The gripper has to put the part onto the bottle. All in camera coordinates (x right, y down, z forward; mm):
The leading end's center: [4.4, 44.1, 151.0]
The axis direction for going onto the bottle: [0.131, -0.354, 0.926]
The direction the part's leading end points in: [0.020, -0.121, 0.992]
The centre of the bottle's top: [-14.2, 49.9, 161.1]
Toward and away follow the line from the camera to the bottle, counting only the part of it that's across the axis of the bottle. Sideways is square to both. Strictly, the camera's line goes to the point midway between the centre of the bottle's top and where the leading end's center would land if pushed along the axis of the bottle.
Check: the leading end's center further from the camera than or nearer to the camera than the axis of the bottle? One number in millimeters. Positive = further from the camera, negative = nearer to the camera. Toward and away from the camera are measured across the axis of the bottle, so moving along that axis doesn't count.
-13
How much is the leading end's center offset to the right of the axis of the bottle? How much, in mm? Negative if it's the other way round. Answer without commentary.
17
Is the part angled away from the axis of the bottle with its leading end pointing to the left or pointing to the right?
left
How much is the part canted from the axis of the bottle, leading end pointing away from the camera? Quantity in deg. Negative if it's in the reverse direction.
15
